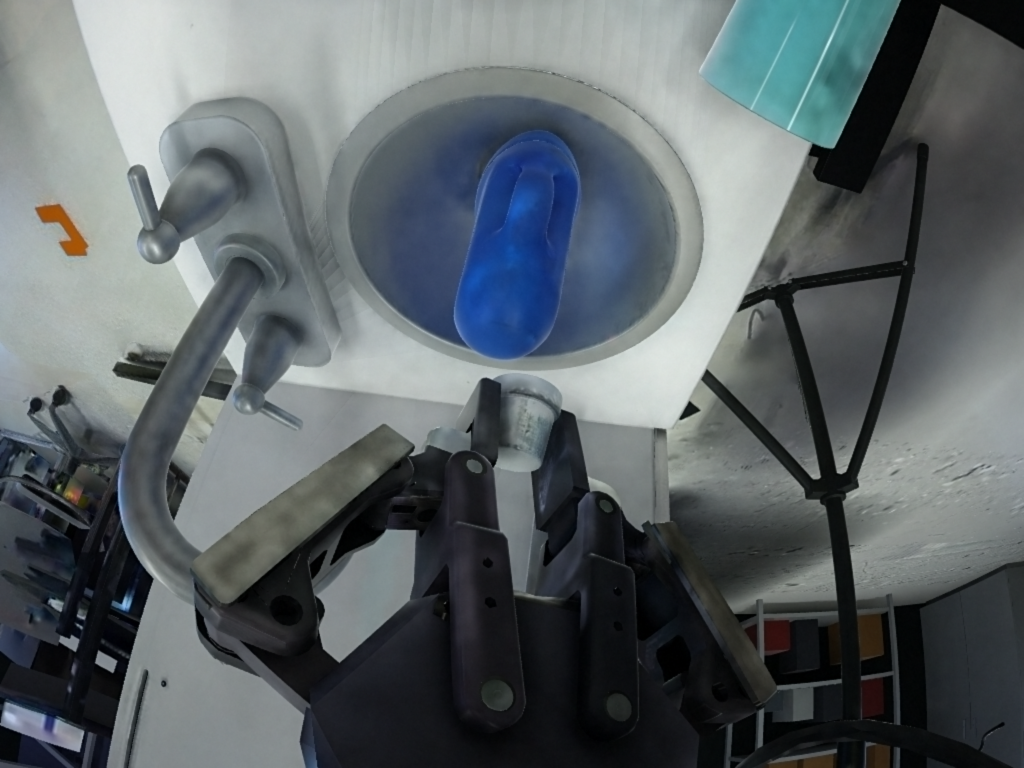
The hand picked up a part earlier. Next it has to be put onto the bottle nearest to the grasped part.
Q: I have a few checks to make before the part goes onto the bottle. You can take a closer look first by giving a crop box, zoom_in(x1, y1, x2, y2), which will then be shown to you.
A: zoom_in(450, 250, 680, 480)
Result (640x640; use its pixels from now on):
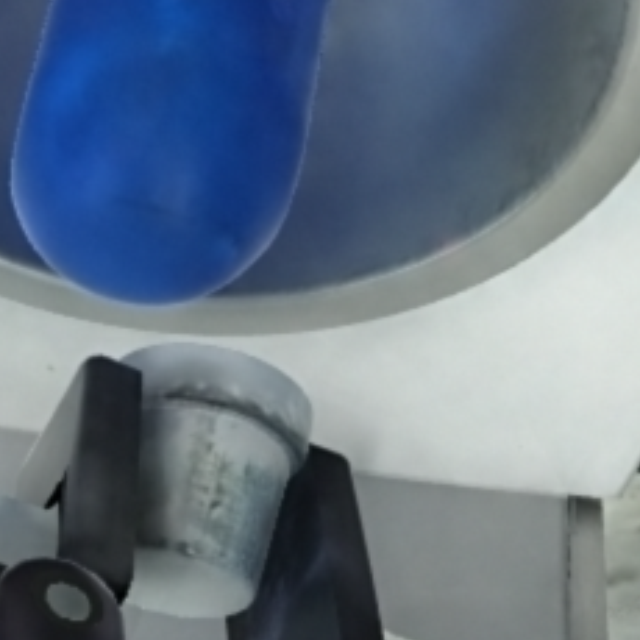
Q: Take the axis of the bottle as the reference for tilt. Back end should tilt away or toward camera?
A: toward
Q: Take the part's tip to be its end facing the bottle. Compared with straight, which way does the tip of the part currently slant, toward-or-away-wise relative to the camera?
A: Toward the camera
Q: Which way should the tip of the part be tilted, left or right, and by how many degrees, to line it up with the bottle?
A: Left, 3 degrees
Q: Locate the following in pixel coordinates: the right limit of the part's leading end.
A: (312, 422)
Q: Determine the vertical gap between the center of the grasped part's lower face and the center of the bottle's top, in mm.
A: 22.1 mm
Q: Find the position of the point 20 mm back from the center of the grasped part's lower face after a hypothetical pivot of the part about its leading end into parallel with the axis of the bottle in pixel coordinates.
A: (190, 546)
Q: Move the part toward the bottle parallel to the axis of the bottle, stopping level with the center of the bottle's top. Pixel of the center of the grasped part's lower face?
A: (227, 262)
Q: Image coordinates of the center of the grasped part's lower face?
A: (209, 401)
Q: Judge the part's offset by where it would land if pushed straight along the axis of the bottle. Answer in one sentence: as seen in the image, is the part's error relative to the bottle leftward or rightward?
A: Its error is rightward.
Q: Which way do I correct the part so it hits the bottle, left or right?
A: left
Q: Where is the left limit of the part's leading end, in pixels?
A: (105, 380)
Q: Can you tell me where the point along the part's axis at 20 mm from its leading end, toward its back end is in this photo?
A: (178, 550)
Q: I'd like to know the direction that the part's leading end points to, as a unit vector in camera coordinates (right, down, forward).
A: [0.19, -0.83, 0.53]
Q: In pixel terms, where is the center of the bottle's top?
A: (142, 250)
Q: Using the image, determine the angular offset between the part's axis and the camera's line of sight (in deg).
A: 59 degrees
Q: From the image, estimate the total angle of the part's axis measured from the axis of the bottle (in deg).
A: 5 degrees
